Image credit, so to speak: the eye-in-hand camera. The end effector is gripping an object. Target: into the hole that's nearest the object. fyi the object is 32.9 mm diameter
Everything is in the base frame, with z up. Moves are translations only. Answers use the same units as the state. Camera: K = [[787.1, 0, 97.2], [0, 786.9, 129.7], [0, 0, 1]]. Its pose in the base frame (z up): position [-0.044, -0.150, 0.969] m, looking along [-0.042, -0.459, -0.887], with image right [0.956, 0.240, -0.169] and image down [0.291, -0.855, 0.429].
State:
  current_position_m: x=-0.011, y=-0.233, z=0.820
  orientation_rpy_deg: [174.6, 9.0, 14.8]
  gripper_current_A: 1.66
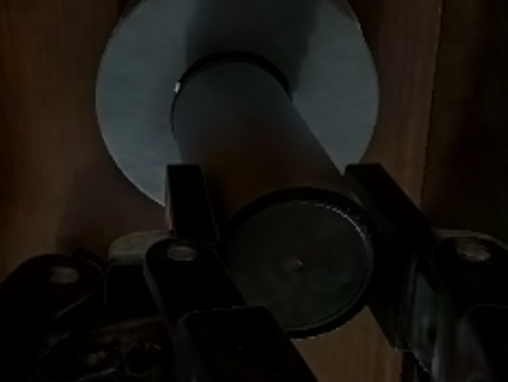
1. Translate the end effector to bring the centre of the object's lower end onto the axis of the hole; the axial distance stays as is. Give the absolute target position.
x=-0.010, y=-0.233, z=0.820
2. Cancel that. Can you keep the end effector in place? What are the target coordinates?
x=-0.011, y=-0.233, z=0.820
